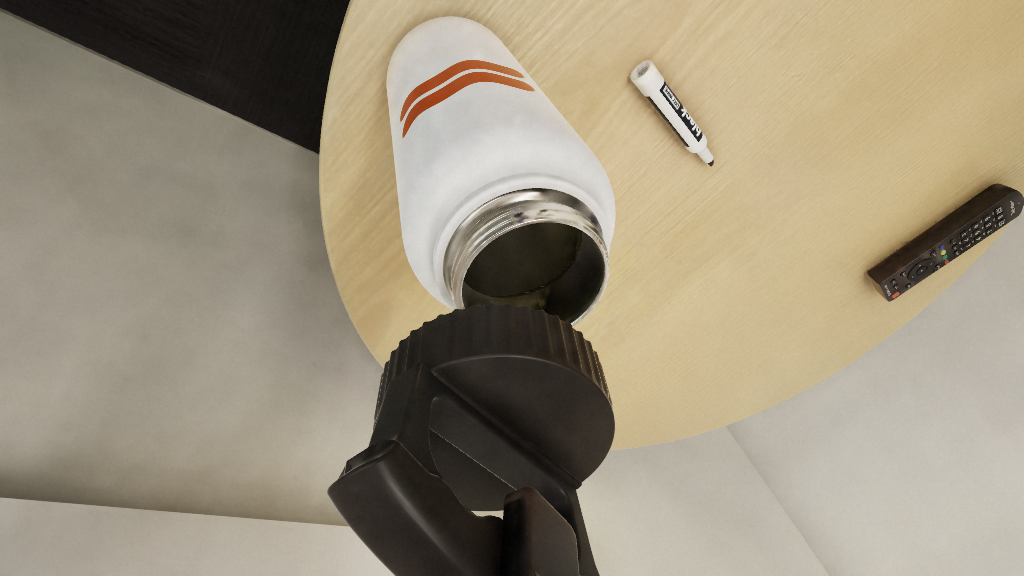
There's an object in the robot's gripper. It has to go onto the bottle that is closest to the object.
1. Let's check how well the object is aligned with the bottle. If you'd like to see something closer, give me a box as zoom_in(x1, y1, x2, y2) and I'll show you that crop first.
zoom_in(80, 86, 570, 576)
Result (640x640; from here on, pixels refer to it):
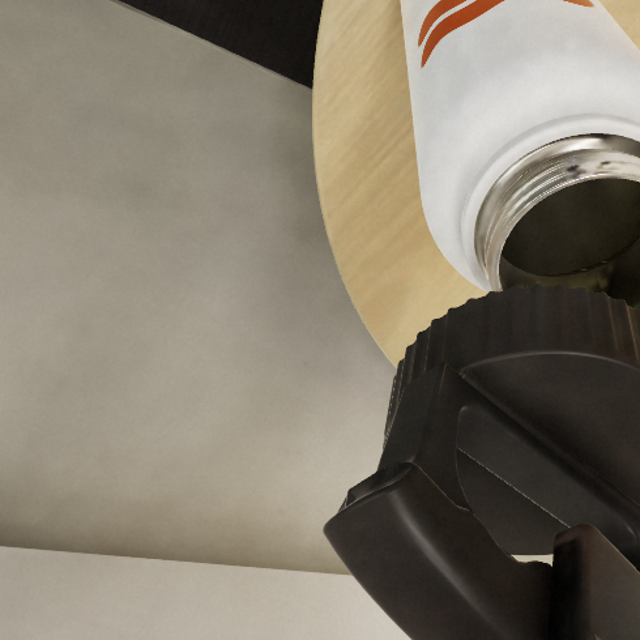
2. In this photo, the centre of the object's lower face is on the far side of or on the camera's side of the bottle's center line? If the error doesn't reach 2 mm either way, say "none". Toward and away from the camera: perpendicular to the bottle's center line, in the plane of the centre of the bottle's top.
far side
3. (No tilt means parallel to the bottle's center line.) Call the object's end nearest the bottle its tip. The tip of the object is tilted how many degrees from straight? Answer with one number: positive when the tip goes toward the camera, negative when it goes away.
-6°
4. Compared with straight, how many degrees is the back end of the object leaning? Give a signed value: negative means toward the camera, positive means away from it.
-6°
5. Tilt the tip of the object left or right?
Left
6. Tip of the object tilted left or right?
Right
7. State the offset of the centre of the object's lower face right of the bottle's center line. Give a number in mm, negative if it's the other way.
-24.5
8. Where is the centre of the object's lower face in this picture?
(539, 397)
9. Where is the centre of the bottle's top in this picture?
(594, 262)
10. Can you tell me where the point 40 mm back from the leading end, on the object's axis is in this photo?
(547, 552)
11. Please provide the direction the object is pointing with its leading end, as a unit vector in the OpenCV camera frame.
[-0.07, -0.57, 0.82]
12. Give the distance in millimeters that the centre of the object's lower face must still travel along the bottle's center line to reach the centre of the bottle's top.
36.3 mm
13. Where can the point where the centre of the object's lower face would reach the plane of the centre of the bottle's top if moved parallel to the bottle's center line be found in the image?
(514, 298)
